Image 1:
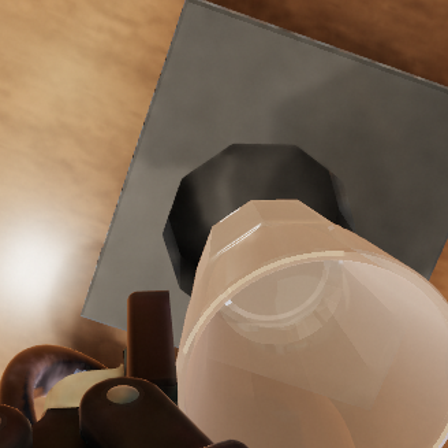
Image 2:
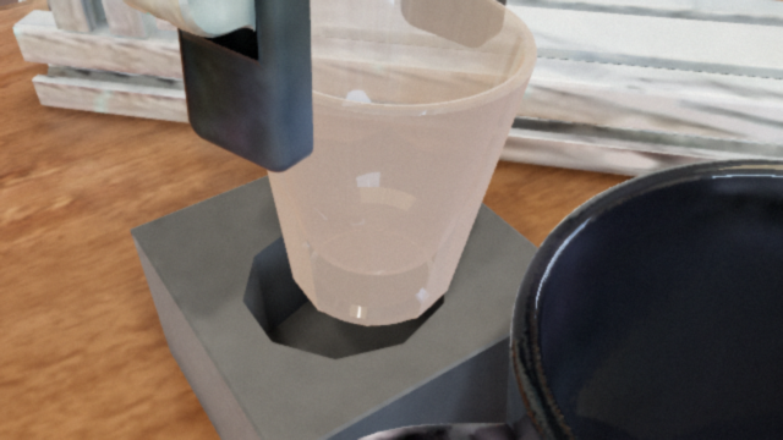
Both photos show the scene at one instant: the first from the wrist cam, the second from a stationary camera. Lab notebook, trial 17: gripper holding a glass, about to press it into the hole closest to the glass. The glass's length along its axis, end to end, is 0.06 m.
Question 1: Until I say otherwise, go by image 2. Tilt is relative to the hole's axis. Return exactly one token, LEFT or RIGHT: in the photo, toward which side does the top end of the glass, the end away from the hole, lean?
RIGHT
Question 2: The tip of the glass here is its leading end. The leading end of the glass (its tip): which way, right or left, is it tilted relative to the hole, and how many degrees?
Left, 6°
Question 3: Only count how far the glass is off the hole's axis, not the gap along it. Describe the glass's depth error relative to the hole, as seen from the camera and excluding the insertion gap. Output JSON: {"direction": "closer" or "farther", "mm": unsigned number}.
{"direction": "closer", "mm": 2.5}
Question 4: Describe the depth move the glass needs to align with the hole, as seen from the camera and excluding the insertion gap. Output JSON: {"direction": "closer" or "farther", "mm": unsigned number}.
{"direction": "farther", "mm": 2.5}
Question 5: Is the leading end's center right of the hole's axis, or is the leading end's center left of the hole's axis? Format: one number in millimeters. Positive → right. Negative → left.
6.1
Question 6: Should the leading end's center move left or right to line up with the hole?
Left
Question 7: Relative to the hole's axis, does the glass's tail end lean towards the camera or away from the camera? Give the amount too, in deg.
0°
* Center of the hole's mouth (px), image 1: (259, 236)
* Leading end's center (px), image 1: (270, 265)
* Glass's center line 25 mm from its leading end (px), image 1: (288, 308)
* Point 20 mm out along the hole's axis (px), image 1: (267, 261)
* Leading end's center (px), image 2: (371, 271)
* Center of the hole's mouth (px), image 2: (345, 278)
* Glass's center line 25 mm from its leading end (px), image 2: (377, 184)
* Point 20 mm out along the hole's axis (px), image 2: (339, 213)
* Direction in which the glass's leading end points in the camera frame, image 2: [-0.07, 0.77, 0.64]
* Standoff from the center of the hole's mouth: 4.0 mm
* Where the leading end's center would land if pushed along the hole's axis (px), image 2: (372, 284)
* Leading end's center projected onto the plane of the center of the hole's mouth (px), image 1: (268, 260)
